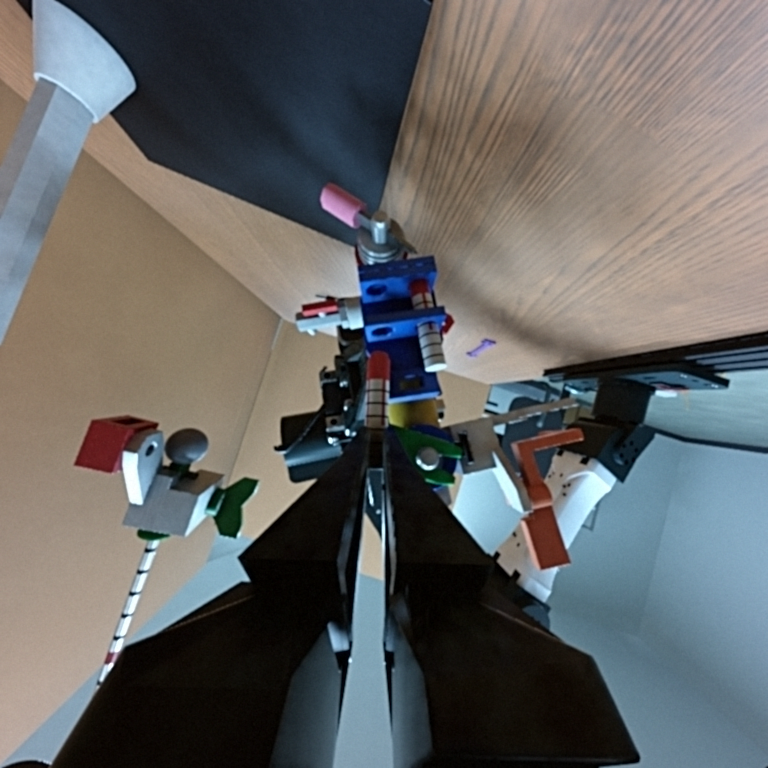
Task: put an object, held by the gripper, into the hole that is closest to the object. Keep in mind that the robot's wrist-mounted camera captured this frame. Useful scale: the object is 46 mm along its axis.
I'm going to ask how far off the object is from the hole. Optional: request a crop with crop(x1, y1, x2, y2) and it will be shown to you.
crop(290, 290, 440, 440)
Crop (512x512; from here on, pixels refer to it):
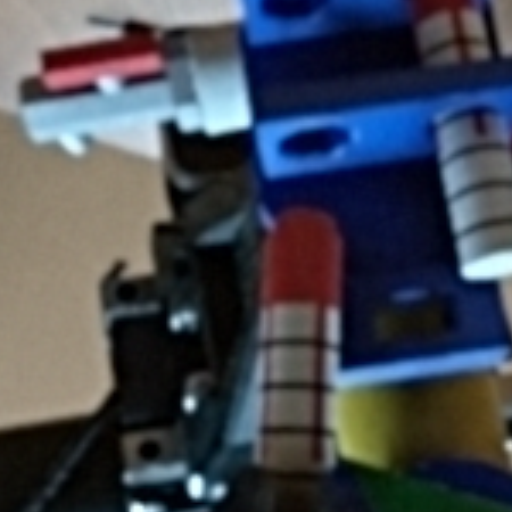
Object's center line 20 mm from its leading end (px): (298, 378)

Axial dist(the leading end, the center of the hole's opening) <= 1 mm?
No
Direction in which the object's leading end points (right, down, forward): [0.03, -0.98, 0.21]
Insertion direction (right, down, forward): [-0.15, -0.97, 0.21]
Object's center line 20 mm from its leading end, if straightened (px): (328, 376)

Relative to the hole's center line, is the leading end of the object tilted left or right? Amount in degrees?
10° right

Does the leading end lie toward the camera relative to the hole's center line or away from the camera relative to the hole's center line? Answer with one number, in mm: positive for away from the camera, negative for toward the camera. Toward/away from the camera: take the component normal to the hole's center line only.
-6.3

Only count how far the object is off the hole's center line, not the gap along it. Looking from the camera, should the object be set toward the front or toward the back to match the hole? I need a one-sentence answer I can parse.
It should be set toward the back.
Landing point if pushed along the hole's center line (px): (290, 127)
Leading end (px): (304, 217)
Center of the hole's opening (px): (316, 143)
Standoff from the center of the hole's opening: 12.1 mm

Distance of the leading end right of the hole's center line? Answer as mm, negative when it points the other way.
-3.1
